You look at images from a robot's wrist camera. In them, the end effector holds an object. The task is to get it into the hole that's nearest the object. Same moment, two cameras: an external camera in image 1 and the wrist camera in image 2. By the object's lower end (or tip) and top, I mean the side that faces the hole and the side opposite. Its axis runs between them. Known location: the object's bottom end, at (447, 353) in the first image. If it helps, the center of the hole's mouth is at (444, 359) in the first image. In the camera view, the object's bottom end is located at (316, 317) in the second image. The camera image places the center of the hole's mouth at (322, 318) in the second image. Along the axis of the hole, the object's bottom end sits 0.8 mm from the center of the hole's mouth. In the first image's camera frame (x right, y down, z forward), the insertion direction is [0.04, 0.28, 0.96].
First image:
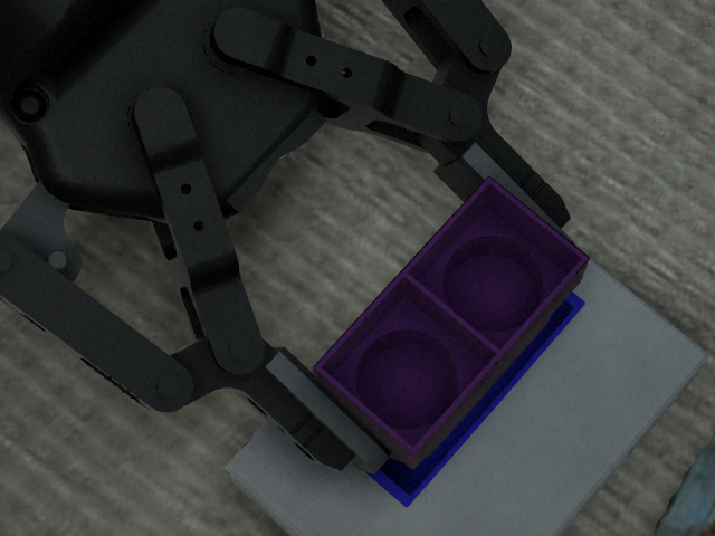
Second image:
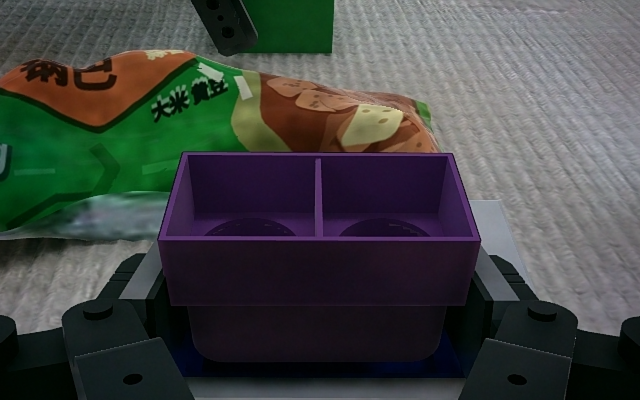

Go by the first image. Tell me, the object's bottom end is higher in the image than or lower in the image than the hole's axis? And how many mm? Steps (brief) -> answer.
Lower end at (447, 353), hole at (444, 359)
Gap along the axis ≈ 0.8 mm
Pushed straight in, it lands at (447, 353)
Its miss has a component of 5.4 px toward the top of the picture
Scale that way ≈ 3.83 px/mm
Offset = 5.4 / 3.83 = 1.4 mm
Answer: Higher, 1.4 mm
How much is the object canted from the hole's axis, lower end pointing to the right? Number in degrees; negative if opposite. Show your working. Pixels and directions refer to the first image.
Lower end at (447, 353)
30 mm back along its center line: (451, 322)
If it were straight, that would be at (448, 323)
The difference has a component of 2.2 px to the right
At about 4.22 px/mm, that's 2.2 / 4.22 = 0.5 mm
Its top leans asin(0.5 / 30) = 1° that way, so its lower end points to the left
Answer: -1
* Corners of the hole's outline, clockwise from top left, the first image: (477, 228), (575, 307), (410, 496), (312, 411)
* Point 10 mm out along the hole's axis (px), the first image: (444, 349)
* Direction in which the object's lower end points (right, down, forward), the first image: [0.02, 0.29, 0.96]
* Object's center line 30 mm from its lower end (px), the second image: (318, 225)
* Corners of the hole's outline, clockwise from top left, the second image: (202, 270), (438, 273), (462, 373), (184, 371)
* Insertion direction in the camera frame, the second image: [-0.03, 0.79, 0.62]
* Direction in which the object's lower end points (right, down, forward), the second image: [-0.02, 0.79, 0.61]
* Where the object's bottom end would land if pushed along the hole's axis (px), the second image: (316, 319)
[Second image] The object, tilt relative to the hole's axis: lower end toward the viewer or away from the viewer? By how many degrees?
0 degrees
